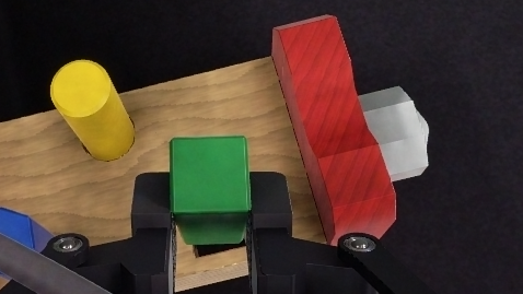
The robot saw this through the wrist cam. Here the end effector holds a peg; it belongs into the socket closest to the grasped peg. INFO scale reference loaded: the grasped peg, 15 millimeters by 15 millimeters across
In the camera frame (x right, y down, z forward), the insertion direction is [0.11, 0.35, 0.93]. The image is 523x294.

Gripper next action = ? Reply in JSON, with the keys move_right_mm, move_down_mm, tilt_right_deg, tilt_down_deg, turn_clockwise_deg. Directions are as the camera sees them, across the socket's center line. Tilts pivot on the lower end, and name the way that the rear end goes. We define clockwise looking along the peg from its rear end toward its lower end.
{"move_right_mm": -0.3, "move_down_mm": -2.0, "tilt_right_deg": -3, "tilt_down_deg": -3, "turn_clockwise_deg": -12}
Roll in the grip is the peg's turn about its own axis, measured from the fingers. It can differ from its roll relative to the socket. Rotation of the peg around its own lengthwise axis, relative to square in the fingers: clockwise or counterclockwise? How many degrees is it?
Counterclockwise, 1°
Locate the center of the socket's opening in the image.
[215, 224]
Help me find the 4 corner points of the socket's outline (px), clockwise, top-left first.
[182, 204], [235, 191], [249, 245], [195, 258]
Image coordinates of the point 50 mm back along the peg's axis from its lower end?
[209, 177]
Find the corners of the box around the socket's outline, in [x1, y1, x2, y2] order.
[182, 191, 249, 258]
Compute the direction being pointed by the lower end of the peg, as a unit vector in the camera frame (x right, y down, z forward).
[0.07, 0.31, 0.95]
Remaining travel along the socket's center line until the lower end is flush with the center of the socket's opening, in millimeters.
Can't tell exactly when looking along the axis: about 16 to 40 mm. A look from the side would help.
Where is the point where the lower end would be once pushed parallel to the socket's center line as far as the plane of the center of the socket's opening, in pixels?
[216, 231]
